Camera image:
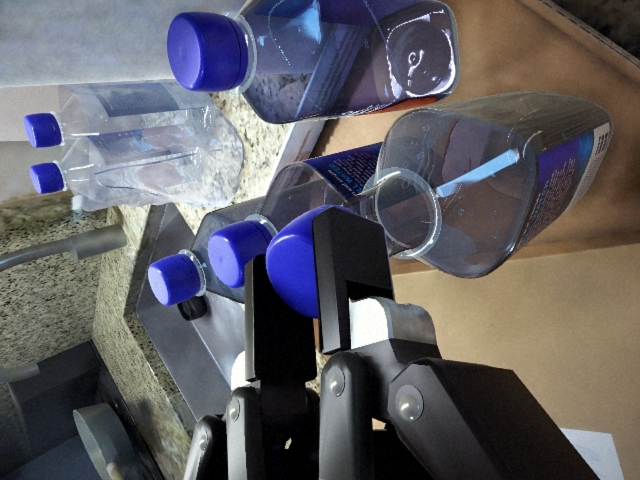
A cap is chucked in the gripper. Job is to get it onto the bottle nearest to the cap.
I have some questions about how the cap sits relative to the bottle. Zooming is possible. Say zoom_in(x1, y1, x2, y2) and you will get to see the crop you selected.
zoom_in(270, 150, 460, 340)
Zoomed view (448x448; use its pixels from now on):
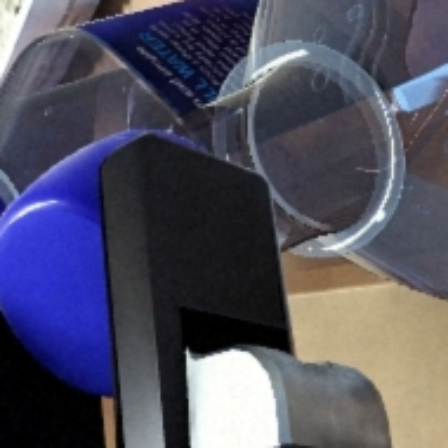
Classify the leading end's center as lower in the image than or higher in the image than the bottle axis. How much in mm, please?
lower, 1.5 mm
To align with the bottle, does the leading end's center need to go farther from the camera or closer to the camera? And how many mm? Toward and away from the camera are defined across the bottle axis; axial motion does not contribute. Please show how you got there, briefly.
Leading end at (166, 226), bottle at (224, 187)
Gap along the axis ≈ 7.2 mm
Pushed straight on, it lands at (199, 210)
Its miss has a component of 31.8 px farther from the camera
Scale that way ≈ 5.24 px/mm
Offset = 31.8 / 5.24 = 6.1 mm
Answer: closer, 6.1 mm
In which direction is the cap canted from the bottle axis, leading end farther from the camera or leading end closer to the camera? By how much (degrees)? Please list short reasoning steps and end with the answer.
If it were straight, the cap would be seen about 47° from end-on
It's seen about 41° from end-on
Its tail end leans 47 - 41 = 6° closer to the camera, so its leading end points farther from the camera
Answer: farther, 6°
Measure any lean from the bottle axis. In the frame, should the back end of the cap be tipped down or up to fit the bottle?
up
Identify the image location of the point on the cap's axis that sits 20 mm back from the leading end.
(84, 296)
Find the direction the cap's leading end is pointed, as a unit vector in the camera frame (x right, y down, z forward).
[0.53, -0.42, 0.74]
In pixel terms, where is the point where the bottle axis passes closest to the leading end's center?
(190, 202)
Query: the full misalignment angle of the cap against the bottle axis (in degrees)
12°
